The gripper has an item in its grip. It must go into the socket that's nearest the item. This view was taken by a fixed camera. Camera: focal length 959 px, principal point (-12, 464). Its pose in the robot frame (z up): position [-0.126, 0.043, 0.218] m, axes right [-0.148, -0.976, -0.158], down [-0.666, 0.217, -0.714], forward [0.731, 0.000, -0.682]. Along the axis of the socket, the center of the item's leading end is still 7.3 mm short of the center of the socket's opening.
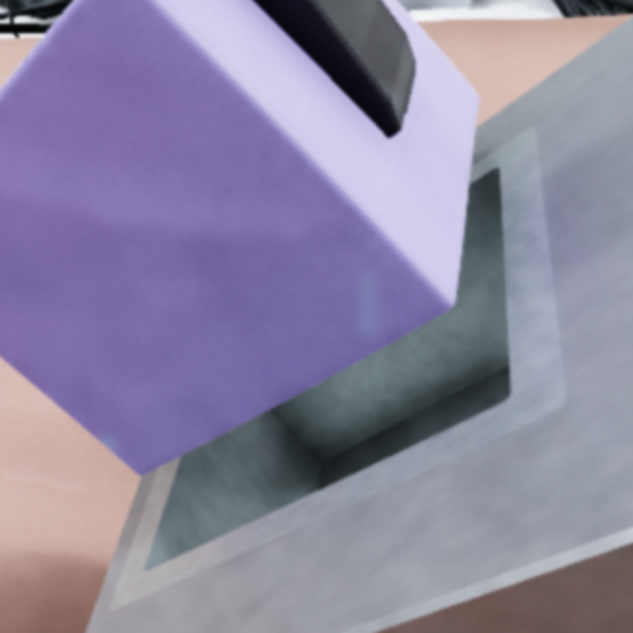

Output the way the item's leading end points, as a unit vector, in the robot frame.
[-0.36, -0.60, -0.72]
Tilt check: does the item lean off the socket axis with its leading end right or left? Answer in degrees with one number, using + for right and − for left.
+1
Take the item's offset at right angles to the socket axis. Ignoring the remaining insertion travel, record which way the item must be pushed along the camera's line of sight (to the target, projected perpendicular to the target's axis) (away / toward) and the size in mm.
Toward, 11.4 mm
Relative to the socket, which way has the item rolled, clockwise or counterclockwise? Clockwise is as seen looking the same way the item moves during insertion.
Clockwise
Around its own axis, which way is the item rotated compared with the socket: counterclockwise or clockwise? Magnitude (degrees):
4° clockwise
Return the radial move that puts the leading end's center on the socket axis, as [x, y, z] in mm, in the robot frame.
[-11.3, 7.1, -0.1]
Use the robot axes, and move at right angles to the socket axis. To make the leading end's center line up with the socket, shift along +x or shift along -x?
-x
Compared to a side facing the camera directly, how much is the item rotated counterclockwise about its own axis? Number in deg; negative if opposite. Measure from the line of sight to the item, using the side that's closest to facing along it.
-29
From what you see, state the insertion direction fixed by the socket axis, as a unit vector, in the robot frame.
[-0.36, -0.58, -0.73]
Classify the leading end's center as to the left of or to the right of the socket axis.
Right
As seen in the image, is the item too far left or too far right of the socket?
Too far right
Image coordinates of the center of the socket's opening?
(320, 371)
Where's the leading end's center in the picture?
(306, 293)
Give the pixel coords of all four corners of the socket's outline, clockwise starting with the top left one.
(212, 357), (500, 164), (510, 397), (141, 579)
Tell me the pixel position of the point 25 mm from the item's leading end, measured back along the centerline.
(203, 192)
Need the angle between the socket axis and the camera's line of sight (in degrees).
66
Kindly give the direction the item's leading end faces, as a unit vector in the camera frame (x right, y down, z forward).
[0.75, 0.62, 0.23]
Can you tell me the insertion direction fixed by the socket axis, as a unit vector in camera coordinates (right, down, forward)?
[0.74, 0.64, 0.23]
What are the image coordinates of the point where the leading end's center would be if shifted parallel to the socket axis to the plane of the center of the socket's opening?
(335, 322)
